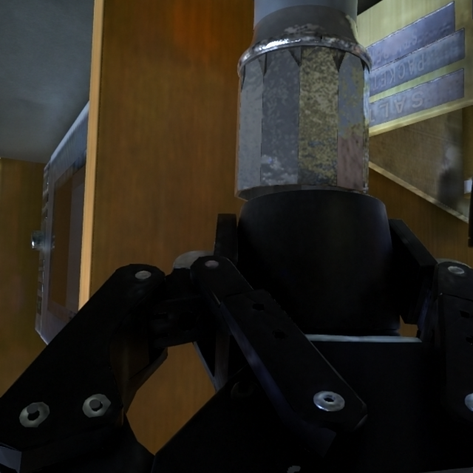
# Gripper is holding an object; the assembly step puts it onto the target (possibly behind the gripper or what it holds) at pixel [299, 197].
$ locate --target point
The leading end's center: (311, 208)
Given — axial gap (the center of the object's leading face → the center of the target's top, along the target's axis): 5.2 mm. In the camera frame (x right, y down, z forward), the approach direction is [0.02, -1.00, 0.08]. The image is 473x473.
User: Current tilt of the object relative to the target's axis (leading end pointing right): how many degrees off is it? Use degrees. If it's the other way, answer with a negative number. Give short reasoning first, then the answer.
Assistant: Leading end at (311, 208)
30 mm back along its center line: (311, 291)
If it were straight, that would be at (310, 291)
The difference has a component of 1.4 px right
At about 2.87 px/mm, that's 1.4 / 2.87 = 0.5 mm
Its tail end leans asin(0.5 / 30) = 1° that way, so its leading end points left
=> -1
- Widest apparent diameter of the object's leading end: 144 px
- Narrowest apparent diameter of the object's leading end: 34 px
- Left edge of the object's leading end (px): (241, 209)
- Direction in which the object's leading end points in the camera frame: [0.02, -0.98, 0.17]
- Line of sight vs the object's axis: 76°
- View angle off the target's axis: 80°
